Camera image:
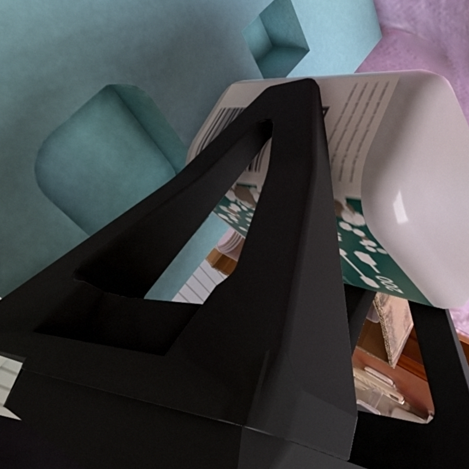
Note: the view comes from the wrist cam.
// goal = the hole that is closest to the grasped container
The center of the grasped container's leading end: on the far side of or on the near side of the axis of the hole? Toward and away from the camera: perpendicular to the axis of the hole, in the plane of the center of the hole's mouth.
far side
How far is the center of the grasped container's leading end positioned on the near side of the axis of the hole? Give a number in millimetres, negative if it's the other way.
-20
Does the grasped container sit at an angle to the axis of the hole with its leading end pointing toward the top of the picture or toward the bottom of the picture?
down
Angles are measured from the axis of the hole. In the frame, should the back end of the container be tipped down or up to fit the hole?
down
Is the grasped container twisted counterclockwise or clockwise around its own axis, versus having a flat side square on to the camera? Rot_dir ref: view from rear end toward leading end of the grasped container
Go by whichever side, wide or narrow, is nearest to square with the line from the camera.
clockwise
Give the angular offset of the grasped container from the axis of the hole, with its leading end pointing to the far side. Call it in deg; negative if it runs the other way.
5
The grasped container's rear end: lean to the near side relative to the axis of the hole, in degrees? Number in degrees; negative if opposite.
5
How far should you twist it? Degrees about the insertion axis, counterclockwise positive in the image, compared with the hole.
-9
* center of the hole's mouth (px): x=139, y=186
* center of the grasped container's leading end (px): x=269, y=179
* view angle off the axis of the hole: 37°
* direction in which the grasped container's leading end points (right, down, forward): [-0.79, -0.06, 0.62]
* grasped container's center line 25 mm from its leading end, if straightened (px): x=333, y=199
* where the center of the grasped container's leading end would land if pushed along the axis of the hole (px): x=202, y=157
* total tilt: 9°
